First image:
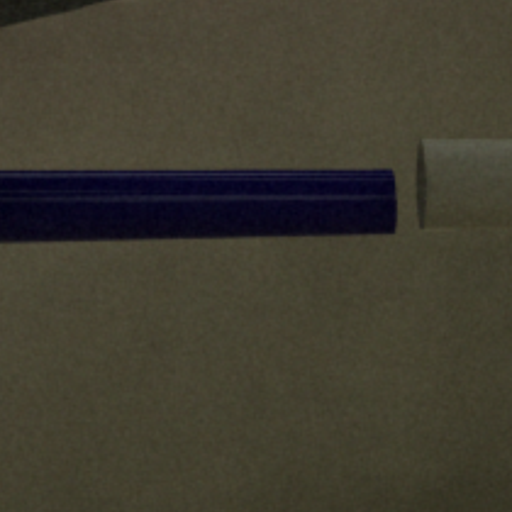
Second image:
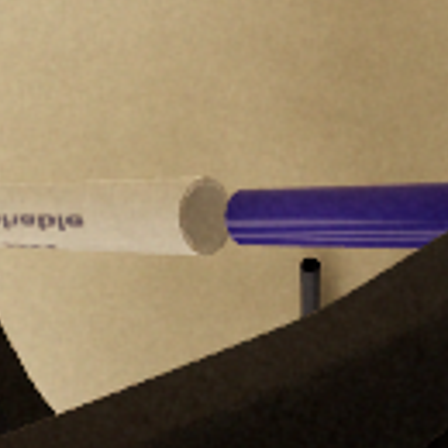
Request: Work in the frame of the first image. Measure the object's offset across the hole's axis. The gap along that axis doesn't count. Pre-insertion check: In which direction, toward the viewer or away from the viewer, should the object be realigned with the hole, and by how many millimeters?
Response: Toward the viewer, 3.1 mm

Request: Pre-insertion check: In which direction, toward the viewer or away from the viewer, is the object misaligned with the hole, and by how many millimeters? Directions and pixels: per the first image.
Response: Away from the viewer, 3.1 mm

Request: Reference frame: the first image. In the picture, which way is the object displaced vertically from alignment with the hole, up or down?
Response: Down

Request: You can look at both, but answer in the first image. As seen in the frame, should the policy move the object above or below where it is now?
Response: Above
